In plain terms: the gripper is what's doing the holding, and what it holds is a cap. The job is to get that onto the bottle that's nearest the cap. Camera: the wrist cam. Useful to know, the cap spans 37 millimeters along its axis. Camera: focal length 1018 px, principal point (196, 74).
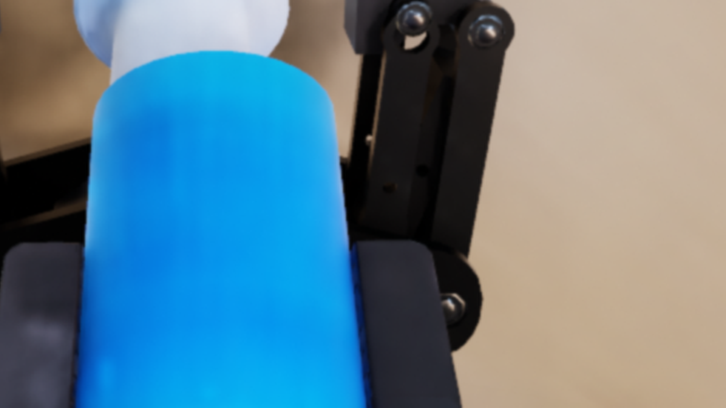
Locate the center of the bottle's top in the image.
(181, 108)
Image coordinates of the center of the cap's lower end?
(213, 125)
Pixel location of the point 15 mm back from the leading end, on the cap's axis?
(216, 250)
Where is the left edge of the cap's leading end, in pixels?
(93, 126)
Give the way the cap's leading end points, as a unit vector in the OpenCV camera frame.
[-0.01, -0.80, 0.61]
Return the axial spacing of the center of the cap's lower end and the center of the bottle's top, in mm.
2.9
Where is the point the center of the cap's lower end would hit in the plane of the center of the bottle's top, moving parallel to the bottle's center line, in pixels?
(213, 106)
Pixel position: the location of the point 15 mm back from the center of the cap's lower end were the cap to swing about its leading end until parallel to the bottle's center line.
(217, 235)
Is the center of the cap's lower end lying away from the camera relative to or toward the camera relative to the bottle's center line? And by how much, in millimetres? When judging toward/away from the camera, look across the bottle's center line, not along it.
0.2 mm toward
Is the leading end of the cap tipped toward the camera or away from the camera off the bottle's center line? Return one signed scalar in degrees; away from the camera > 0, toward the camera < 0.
-10
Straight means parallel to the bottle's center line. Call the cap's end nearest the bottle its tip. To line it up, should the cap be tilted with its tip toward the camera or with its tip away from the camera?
Tilt it 10° with its tip away from the camera.
